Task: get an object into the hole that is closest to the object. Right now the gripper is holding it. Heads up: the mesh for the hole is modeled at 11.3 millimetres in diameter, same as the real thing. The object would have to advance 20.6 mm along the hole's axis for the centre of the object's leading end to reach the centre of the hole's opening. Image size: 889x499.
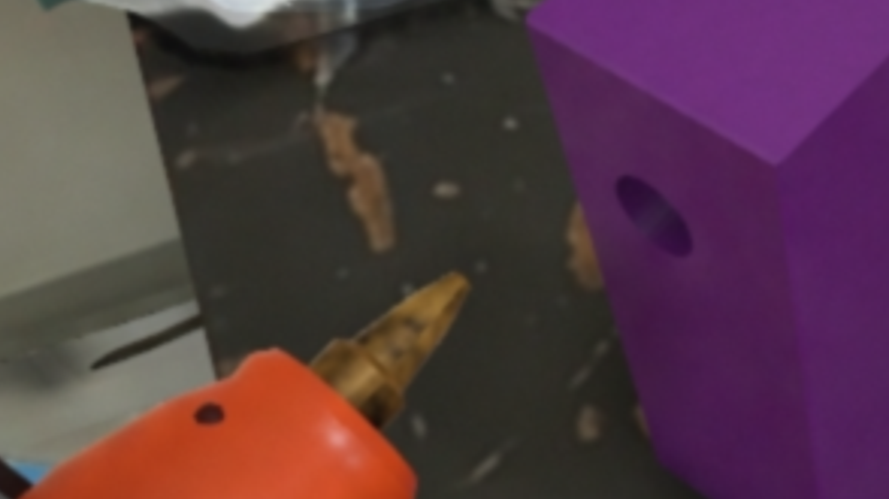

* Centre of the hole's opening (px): [653, 216]
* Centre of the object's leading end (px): [462, 279]
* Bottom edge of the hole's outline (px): [689, 255]
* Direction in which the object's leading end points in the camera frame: [0.66, -0.72, 0.20]
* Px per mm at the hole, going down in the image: 9.2
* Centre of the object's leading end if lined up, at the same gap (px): [523, 342]
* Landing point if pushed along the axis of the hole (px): [595, 155]
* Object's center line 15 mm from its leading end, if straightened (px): [359, 375]
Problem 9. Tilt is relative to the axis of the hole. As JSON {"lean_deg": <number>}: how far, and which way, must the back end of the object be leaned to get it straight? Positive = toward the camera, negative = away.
{"lean_deg": 3}
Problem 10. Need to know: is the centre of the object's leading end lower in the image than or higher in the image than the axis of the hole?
Higher
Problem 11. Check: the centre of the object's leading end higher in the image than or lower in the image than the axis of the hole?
Higher
